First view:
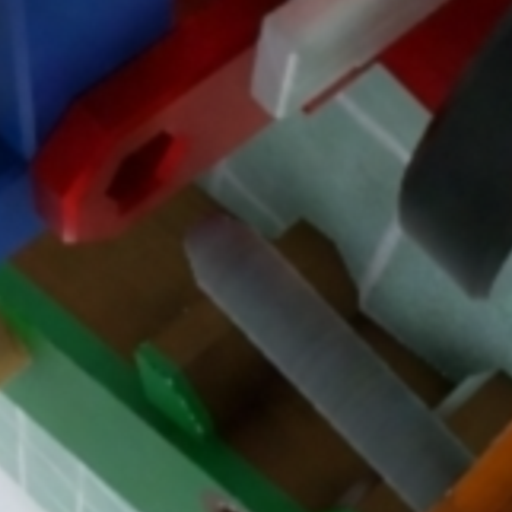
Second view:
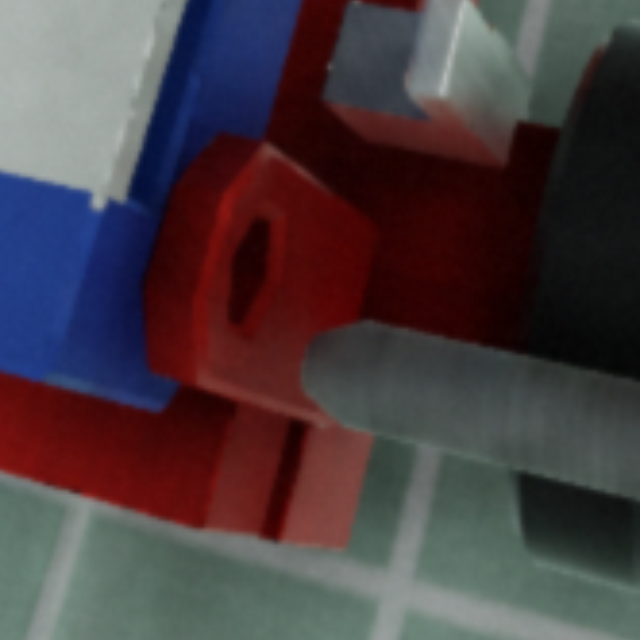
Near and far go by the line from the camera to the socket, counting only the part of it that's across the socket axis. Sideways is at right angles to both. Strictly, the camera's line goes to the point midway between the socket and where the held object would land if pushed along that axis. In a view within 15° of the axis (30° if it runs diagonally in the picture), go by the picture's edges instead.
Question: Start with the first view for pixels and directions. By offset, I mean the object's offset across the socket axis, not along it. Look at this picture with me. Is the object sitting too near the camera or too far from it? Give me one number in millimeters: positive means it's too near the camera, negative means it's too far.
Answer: -6.1 mm

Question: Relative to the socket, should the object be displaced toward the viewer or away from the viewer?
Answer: Toward the viewer
